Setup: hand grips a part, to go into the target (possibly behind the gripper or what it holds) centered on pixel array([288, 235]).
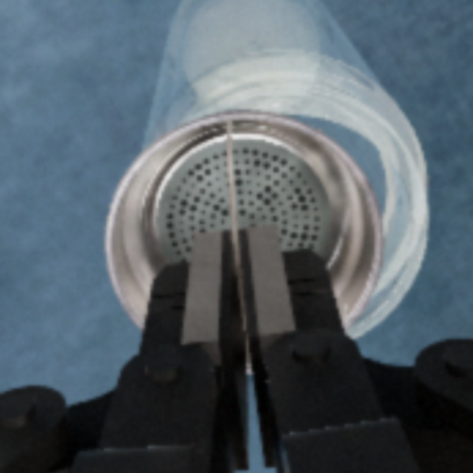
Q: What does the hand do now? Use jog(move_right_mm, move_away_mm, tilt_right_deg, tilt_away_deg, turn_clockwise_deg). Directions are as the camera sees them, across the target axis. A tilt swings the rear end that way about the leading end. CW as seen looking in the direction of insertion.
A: jog(8.7, 6.6, 1, 5, 0)
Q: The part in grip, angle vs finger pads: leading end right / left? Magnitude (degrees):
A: Unclear from this view: somewhere between 26° left and 24° right. A closer look or another angle would help.
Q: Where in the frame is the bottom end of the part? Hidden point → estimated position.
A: (243, 222)
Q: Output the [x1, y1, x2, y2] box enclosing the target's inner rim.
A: [163, 115, 413, 345]
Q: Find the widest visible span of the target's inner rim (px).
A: 251 px
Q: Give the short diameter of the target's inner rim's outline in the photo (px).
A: 227 px
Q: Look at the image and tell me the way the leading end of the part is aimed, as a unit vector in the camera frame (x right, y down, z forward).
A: [0.00, -0.24, 0.97]
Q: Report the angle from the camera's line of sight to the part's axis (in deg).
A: 19°
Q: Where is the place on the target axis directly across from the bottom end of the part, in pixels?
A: (290, 244)
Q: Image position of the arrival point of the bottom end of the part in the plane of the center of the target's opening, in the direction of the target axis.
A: (242, 213)
